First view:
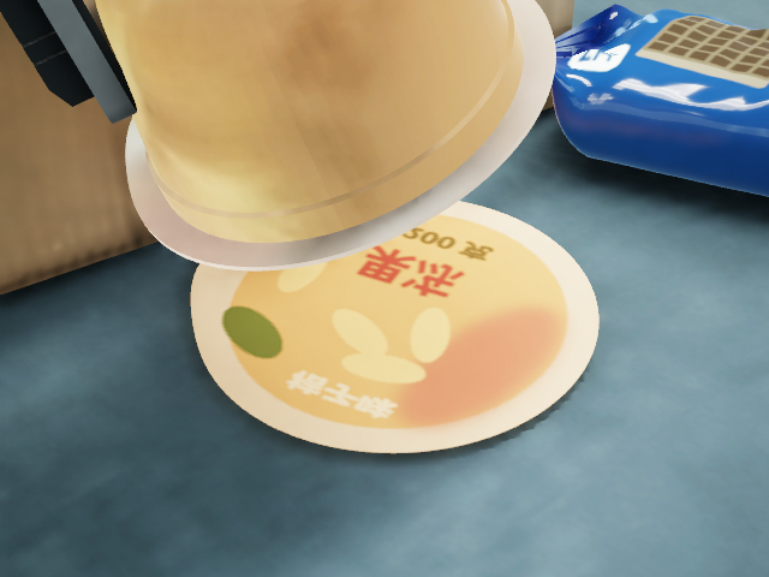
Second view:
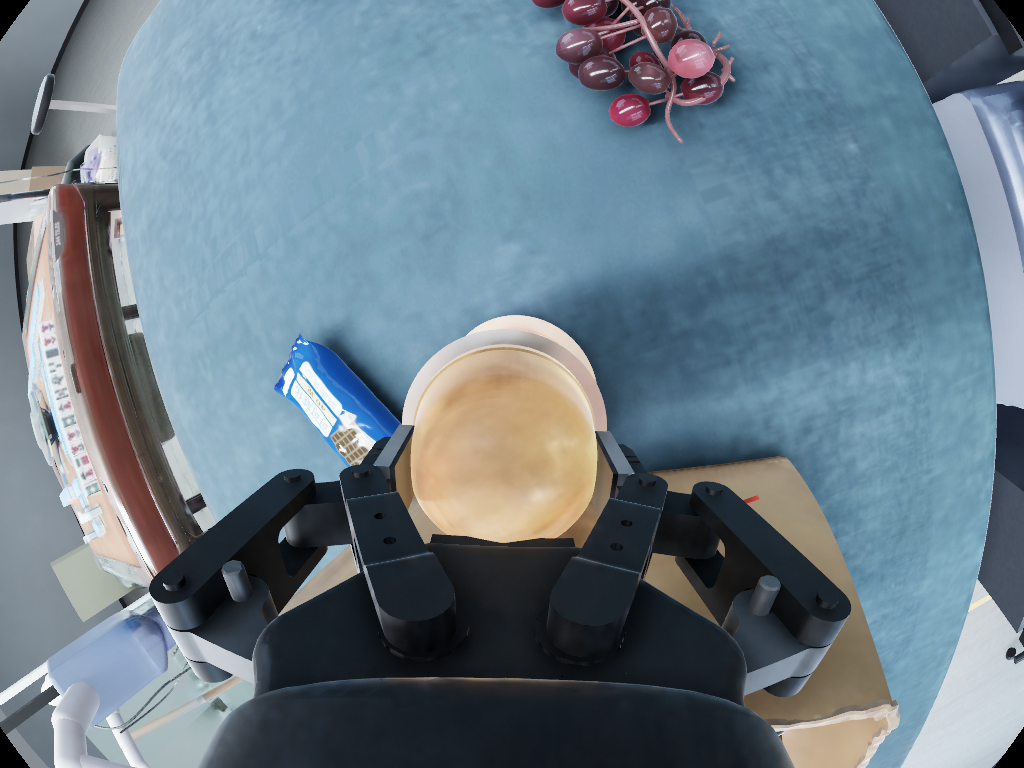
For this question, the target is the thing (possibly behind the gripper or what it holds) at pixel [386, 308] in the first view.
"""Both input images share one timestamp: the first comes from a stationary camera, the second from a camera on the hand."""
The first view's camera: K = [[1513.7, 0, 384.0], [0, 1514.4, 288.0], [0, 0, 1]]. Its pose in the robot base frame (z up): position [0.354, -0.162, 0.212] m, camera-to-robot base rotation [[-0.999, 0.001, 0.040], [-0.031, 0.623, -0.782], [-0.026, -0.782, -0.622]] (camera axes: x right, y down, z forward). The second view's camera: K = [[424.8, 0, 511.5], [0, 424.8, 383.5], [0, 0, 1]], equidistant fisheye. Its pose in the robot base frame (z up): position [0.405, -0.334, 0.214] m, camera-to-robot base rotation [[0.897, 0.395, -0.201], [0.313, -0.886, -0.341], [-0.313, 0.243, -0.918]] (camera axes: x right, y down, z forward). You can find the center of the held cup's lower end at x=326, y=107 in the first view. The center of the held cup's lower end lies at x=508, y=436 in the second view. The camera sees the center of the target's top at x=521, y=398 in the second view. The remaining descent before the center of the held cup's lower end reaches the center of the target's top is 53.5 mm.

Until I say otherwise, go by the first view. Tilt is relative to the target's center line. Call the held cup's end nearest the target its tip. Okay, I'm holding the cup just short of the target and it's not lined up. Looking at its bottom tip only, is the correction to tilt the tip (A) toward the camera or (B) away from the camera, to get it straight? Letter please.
A

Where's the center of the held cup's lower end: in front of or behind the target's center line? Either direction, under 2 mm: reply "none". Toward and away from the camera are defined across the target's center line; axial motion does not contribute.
in front

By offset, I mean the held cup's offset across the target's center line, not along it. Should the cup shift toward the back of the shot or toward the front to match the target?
Toward the back

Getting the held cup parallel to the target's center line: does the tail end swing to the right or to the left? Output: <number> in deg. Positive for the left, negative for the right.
-18

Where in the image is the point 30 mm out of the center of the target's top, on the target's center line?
x=382, y=196

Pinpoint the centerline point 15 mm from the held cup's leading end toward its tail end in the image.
x=298, y=47

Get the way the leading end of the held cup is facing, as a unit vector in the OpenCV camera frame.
[0.34, 0.68, 0.65]

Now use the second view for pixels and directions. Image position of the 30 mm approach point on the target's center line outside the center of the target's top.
x=503, y=415

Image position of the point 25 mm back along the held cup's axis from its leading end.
x=509, y=462

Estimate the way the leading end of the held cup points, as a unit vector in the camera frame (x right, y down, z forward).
[-0.01, -0.26, 0.96]

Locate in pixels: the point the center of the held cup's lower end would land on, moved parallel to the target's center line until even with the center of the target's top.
x=540, y=401

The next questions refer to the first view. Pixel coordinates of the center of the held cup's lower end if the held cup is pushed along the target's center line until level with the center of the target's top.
x=339, y=317

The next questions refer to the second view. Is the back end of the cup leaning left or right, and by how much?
Right, 19°
